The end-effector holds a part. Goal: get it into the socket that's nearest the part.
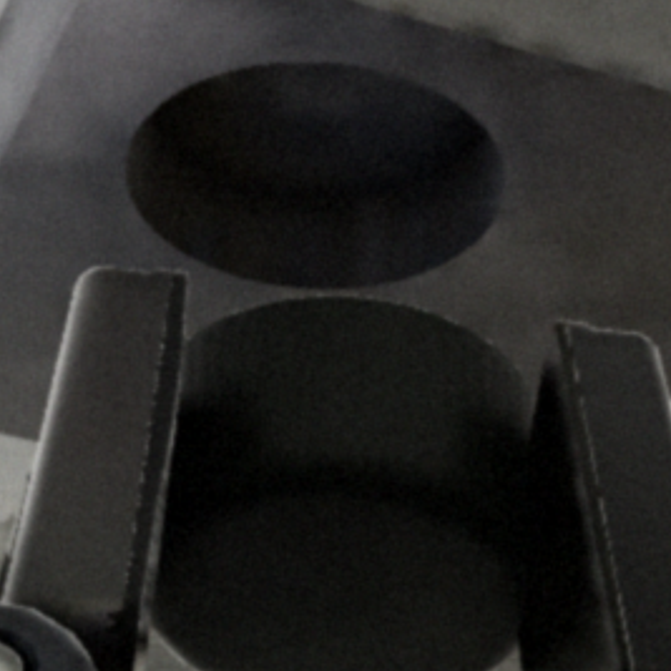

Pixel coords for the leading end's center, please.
(342, 429)

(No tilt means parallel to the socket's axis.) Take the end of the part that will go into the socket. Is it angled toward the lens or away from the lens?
Away from the lens

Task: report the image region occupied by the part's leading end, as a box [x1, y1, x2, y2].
[143, 292, 543, 551]

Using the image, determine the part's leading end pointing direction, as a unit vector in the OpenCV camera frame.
[0.05, -0.66, 0.75]

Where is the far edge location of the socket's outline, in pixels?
(311, 289)

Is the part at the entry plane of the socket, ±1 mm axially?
No

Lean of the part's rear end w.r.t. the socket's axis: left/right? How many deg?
0.7 deg left

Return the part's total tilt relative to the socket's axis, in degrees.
9.1
